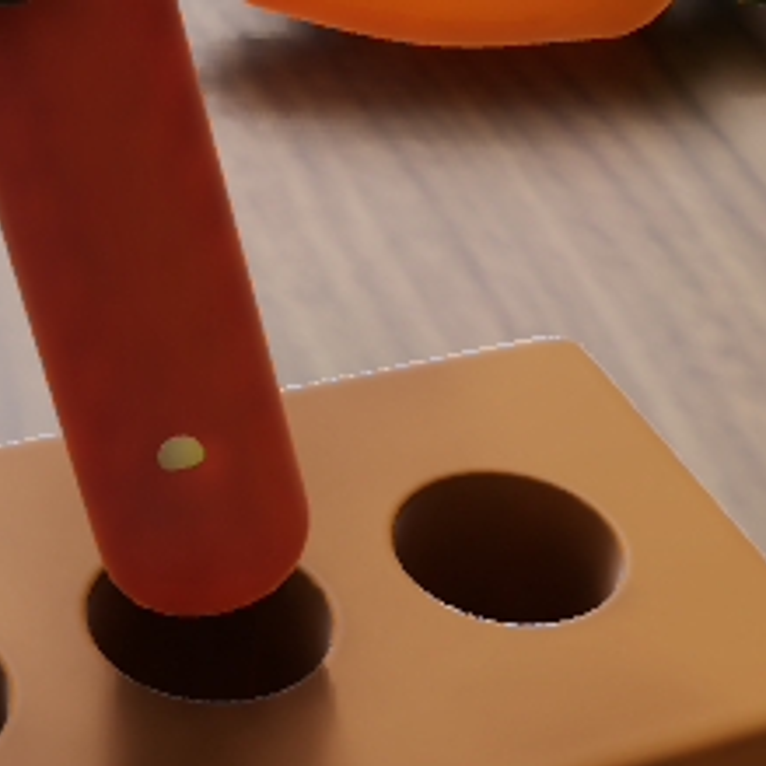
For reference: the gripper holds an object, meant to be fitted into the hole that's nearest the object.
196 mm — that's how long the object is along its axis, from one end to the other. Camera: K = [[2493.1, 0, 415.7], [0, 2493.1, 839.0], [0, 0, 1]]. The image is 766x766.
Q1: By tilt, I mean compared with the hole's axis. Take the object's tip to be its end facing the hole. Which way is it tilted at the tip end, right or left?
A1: right

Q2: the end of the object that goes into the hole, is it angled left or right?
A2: right

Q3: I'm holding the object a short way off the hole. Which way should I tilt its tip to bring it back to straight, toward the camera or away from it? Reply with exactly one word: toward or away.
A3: toward

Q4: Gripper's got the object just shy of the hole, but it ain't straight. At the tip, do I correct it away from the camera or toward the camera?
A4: Toward

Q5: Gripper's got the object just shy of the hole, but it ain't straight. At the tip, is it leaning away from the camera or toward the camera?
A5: Away
